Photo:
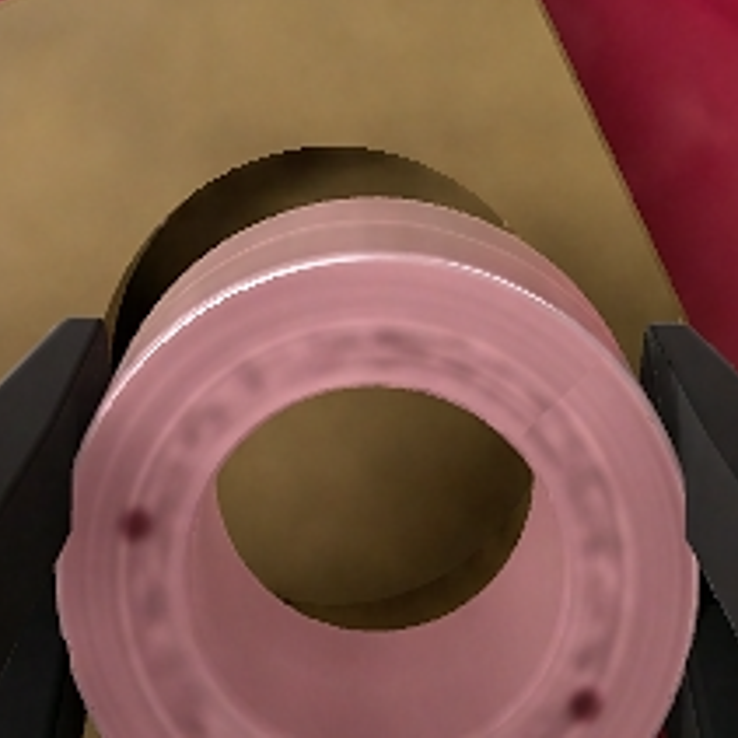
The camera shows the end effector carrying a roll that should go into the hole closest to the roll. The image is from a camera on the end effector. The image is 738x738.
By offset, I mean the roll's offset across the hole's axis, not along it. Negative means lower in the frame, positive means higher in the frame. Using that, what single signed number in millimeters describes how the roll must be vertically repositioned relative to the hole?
+2.1 mm

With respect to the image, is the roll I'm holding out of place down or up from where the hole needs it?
down

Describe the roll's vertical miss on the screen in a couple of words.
Too far down

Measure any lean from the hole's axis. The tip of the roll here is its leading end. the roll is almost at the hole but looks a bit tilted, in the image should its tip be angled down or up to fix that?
its tip should be angled down.

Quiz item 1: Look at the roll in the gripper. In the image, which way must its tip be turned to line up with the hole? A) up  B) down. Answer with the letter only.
B

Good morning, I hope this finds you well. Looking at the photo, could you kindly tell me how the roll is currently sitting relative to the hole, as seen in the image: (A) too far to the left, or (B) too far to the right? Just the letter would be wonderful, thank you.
B

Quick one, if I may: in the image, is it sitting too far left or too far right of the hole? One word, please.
right

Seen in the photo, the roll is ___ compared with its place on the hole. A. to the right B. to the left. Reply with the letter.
A
